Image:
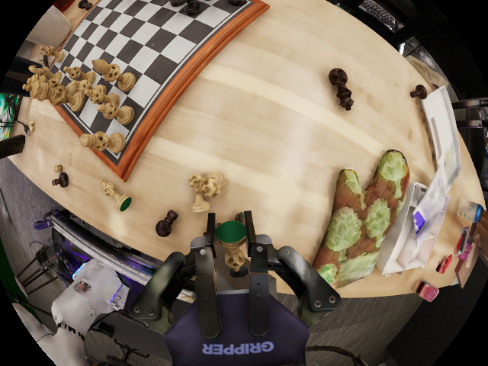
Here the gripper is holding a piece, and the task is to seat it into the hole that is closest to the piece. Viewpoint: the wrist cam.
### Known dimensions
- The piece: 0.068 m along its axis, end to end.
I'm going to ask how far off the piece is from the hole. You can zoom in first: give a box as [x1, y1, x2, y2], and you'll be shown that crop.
[170, 190, 270, 290]
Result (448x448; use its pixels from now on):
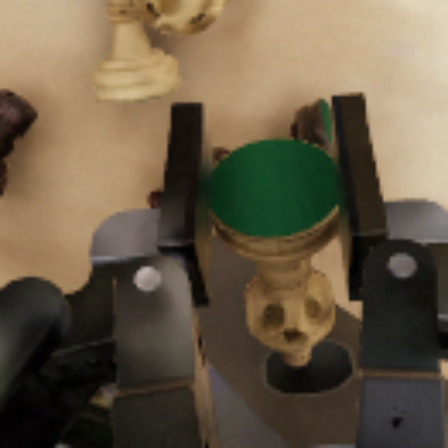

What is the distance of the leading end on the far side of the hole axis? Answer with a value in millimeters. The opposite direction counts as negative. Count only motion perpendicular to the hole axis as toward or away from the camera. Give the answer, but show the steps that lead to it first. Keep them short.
Leading end at [297, 359], hole at [308, 366]
Gap along the axis ≈ 2.8 mm
Pushed straight in, it lands at [298, 367]
Its miss has a component of 0.8 px farther from the camera
Scale that way ≈ 2.27 px/mm
Offset = 0.8 / 2.27 = 0.4 mm
Answer: 0.4

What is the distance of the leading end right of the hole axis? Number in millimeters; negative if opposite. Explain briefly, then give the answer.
Leading end at [297, 359], hole at [308, 366]
Gap along the axis ≈ 2.8 mm
Pushed straight in, it lands at [298, 367]
Its miss has a component of 9.8 px left
Scale that way ≈ 3.82 px/mm
Offset = 9.8 / 3.82 = 2.6 mm
Answer: -2.6

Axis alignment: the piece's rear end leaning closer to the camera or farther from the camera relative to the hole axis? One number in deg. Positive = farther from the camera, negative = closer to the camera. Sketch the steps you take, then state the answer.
If it were straight, the piece would be seen about 53° from end-on
It's seen about 31° from end-on
Its rear end leans 53 - 31 = 22° closer to the camera, so its leading end points farther from the camera
Answer: -22

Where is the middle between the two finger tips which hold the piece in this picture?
[272, 130]

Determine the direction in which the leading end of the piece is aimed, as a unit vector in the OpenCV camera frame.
[0.05, 0.85, 0.52]

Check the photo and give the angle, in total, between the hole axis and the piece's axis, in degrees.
21 deg
